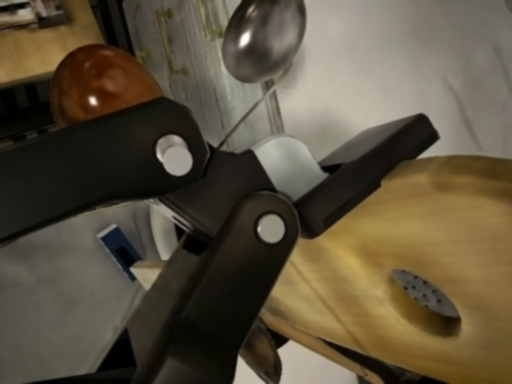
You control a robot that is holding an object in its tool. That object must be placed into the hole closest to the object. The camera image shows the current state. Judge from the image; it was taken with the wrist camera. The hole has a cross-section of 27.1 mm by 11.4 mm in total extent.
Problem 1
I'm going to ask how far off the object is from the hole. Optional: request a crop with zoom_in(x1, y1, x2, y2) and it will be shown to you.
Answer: zoom_in(70, 210, 170, 310)
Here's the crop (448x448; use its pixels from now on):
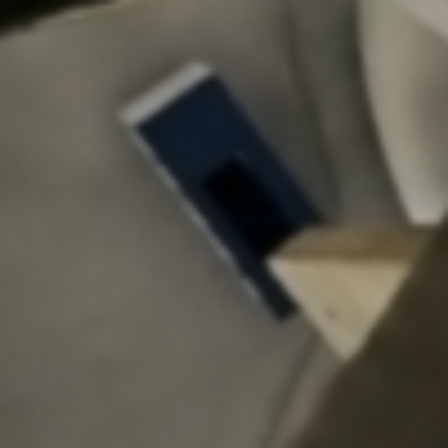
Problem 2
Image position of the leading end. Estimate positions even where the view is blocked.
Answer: [324, 297]
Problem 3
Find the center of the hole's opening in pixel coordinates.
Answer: [254, 212]
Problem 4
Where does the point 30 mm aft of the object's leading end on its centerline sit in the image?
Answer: [370, 296]
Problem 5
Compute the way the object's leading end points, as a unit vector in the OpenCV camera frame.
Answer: [-0.49, 0.18, 0.85]
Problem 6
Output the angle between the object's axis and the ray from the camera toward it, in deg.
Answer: 14°
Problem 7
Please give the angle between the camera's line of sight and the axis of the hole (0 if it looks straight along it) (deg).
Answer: 11°
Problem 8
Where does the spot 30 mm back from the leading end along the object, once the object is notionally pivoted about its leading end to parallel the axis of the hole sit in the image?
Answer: [359, 328]
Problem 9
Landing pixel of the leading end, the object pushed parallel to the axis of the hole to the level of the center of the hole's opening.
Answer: [230, 209]
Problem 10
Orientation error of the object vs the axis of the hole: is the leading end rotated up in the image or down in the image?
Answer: Down
